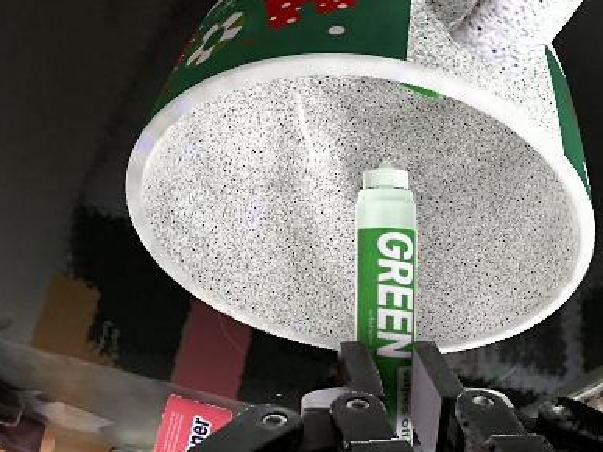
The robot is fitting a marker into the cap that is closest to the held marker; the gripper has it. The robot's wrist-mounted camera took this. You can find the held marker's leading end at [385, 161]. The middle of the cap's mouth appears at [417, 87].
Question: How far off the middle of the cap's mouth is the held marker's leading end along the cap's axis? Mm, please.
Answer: 25.3 mm
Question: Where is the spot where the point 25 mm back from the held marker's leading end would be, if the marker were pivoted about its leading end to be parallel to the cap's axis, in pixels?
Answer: [353, 237]
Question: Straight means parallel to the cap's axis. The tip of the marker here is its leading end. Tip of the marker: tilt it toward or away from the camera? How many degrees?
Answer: Toward, 11°
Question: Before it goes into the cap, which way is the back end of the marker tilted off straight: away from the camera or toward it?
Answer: The back end is tilted 11° toward the camera.
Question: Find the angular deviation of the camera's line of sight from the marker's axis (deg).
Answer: 78
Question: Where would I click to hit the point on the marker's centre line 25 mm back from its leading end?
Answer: [385, 244]
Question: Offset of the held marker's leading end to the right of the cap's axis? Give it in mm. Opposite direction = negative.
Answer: -0.4
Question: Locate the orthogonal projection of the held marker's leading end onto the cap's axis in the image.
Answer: [386, 162]
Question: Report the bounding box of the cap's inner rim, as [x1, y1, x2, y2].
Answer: [395, 77, 439, 97]
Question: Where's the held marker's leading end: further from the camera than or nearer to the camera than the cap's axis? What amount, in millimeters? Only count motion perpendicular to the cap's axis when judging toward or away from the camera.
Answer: Unclear from this view: probably between 8.0 mm nearer and 3.0 mm further. I'd look again from closer, or from another side.
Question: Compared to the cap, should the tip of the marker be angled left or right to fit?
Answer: Right.
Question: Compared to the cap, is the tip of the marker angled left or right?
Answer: Left.
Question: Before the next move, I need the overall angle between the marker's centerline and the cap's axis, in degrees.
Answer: 25
